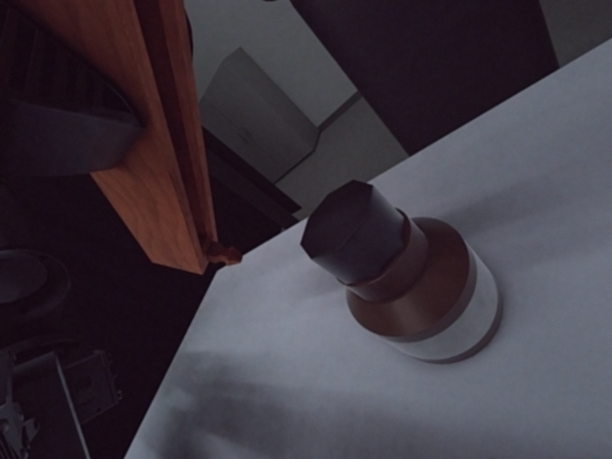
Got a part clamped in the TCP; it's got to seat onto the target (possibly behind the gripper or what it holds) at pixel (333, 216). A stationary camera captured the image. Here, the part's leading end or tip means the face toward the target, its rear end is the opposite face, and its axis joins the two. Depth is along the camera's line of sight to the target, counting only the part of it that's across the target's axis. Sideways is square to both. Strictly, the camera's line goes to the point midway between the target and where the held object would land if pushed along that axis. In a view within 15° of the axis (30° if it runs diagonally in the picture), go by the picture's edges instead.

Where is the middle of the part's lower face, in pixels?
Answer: (245,141)

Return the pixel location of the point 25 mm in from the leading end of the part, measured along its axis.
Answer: (145,110)

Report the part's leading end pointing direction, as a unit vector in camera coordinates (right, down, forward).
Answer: [0.96, 0.27, 0.10]

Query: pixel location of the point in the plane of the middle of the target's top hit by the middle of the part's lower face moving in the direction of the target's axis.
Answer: (337,219)

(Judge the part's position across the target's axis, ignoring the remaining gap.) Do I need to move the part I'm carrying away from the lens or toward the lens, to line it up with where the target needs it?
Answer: I need to move it away from the lens.

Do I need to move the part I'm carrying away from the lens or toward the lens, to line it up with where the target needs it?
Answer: I need to move it away from the lens.

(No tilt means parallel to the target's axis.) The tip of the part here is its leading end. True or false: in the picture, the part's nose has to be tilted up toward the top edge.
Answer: False

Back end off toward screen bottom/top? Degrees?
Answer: Toward screen bottom, 24.3°

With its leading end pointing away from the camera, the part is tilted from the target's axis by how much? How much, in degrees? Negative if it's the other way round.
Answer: -16.5
